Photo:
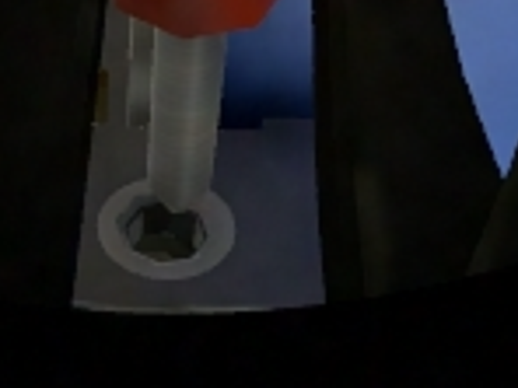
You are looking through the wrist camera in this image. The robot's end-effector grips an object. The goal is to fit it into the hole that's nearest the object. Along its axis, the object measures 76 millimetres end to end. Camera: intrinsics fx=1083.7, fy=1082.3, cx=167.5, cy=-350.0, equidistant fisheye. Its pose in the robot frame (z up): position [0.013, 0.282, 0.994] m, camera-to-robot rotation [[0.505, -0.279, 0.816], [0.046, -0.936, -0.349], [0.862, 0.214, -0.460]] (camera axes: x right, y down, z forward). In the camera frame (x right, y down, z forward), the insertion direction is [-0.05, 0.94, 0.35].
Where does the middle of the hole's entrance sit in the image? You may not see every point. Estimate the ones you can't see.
(166, 226)
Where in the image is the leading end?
(177, 203)
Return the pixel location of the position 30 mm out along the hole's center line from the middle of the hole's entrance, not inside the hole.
(180, 40)
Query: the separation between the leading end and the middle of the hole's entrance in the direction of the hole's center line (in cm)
0.5
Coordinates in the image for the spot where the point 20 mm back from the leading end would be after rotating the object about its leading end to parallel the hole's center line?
(187, 80)
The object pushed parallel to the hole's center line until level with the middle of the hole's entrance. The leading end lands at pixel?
(175, 227)
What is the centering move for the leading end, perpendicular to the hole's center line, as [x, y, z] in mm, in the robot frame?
[-0.4, 0.0, -1.0]
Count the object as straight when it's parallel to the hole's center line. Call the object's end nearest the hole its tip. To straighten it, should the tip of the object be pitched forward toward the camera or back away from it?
The tip should be pitched forward toward the camera.
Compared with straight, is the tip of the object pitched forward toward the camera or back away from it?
The tip is pitched back away from the camera.
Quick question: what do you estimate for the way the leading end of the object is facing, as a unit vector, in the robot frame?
[0.09, -0.99, -0.05]
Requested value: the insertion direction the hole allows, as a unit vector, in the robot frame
[0.00, -1.00, 0.00]
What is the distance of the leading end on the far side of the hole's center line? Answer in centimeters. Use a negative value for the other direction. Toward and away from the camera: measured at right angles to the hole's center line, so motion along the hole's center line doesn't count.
0.0
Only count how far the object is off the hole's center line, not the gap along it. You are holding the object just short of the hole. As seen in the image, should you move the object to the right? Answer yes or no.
No
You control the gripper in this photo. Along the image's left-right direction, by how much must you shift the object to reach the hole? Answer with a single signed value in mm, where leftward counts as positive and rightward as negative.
+1 mm
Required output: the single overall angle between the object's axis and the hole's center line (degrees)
5.9
